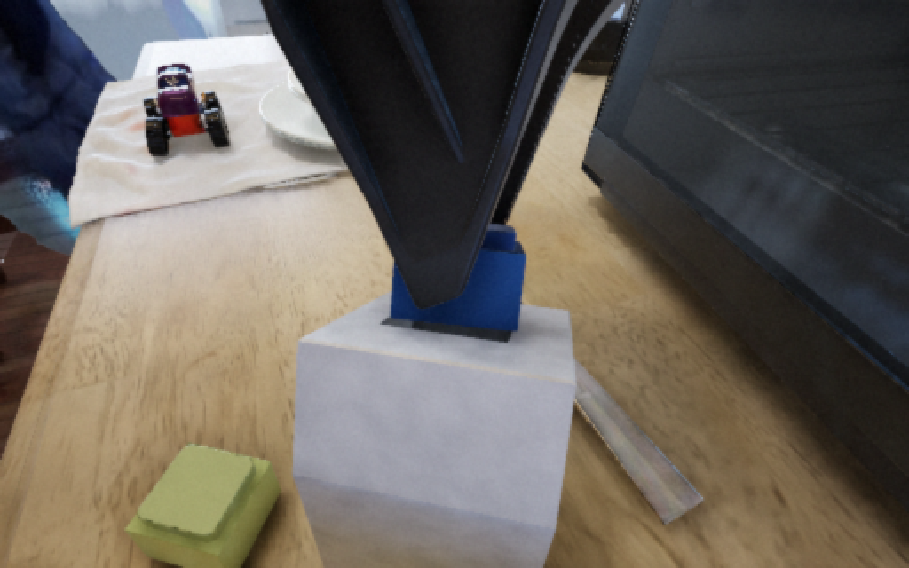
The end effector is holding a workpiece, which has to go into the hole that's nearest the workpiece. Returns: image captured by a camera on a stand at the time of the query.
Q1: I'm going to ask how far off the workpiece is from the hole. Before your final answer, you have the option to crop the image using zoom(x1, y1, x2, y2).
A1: zoom(300, 190, 540, 430)
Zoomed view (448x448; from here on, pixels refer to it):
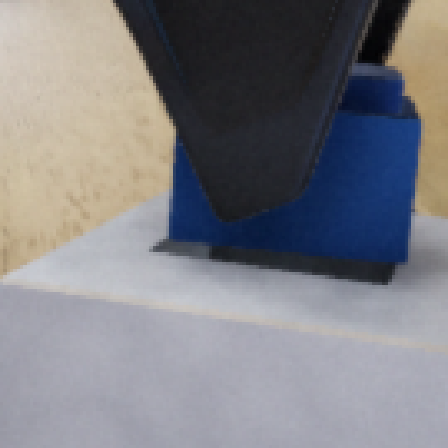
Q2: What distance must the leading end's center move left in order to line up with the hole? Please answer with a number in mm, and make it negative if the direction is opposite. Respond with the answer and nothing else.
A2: 0.6
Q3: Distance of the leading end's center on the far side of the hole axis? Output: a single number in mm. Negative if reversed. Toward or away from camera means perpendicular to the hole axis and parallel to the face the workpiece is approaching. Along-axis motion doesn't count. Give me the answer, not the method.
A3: 0.3
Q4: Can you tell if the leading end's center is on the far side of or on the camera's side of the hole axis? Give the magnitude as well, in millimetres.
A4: 0.3 mm to the far side
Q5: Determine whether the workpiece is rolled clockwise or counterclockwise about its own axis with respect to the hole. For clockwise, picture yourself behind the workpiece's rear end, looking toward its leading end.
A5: counterclockwise
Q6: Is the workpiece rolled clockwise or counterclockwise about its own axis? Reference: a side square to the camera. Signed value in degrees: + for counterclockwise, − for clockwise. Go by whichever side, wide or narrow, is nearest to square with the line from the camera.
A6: -3
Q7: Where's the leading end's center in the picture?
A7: [295, 225]
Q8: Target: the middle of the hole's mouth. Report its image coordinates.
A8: [289, 240]
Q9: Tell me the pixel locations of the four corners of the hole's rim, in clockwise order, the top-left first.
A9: [147, 250], [213, 205], [408, 232], [388, 286]
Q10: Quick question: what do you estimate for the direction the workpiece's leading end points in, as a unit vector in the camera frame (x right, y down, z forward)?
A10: [-0.08, 0.98, 0.18]
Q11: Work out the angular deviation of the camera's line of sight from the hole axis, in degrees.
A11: 76
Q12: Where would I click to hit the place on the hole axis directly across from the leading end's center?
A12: [291, 225]
